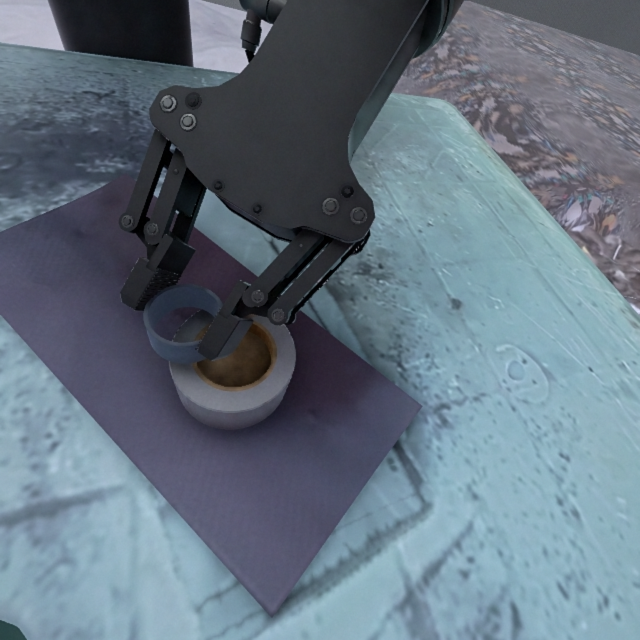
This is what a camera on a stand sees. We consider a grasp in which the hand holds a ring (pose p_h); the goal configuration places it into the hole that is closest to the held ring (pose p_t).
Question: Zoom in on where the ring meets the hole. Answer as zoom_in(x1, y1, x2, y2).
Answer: zoom_in(0, 210, 330, 540)
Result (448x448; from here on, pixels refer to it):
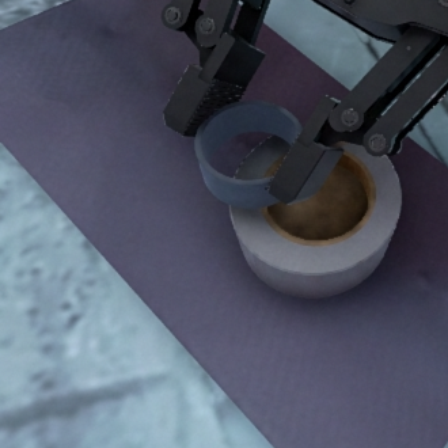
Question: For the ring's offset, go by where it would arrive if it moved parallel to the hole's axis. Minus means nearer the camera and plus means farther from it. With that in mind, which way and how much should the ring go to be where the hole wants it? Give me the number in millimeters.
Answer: -10.1 mm
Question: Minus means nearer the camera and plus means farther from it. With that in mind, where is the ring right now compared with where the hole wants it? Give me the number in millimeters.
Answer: +10.1 mm
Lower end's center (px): [255, 165]
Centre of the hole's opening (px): [319, 192]
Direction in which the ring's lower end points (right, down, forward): [-0.26, 0.55, 0.80]
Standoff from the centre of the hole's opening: 3.1 mm
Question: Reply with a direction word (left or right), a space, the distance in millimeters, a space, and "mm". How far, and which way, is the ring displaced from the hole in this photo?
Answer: left 18.6 mm
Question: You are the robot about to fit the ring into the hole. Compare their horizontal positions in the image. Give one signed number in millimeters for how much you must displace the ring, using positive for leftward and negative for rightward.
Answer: -18.6 mm
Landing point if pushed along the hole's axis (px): [256, 170]
